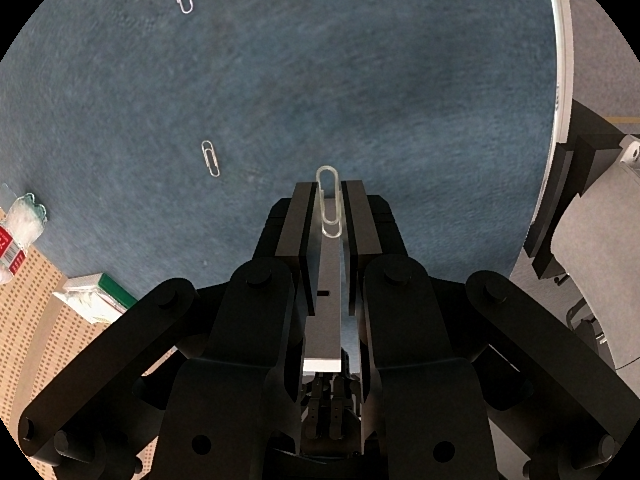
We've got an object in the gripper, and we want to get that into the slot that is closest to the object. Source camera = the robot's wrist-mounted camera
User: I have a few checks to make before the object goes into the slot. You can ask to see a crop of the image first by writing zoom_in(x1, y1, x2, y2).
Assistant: zoom_in(250, 130, 430, 310)
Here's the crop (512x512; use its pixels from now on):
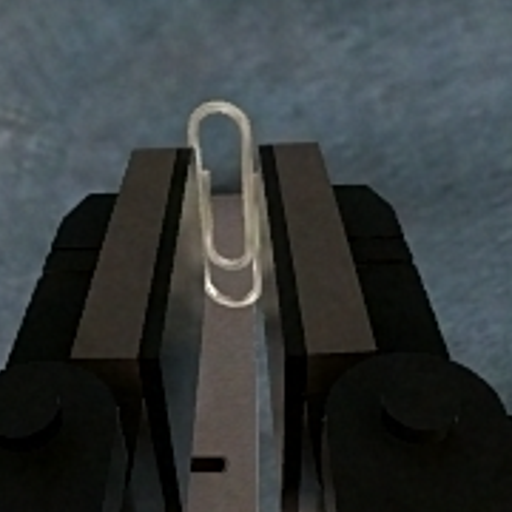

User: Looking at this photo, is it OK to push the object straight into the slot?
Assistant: Not yet. Swing the object's tail end 8° nearer to the camera, pivoting on its leading end. Twist it 10° anticlockwise, as seen from its tail end. Shift the object 8 mm to the left. Then push it straight in.

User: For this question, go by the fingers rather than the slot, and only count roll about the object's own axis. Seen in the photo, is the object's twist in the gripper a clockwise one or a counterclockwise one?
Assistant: It's a clockwise twist.

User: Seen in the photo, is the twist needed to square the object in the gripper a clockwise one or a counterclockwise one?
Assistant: It's a counterclockwise twist.

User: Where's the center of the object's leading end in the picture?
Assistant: x=233, y=305

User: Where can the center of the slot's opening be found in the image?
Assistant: x=195, y=464

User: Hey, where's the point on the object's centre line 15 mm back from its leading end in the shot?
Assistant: x=227, y=206

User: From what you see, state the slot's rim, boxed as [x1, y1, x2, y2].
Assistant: [166, 457, 224, 472]

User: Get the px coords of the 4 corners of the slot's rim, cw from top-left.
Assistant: x=167, y=457, x=224, y=457, x=224, y=472, x=166, y=472

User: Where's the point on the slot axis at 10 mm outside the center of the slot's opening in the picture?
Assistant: x=191, y=433

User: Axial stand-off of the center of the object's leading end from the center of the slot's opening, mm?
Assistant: 39 mm

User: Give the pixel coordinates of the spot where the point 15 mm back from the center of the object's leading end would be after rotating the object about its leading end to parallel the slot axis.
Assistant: x=228, y=217

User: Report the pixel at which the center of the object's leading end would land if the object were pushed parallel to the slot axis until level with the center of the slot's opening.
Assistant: x=239, y=461

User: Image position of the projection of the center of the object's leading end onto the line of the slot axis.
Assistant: x=174, y=309
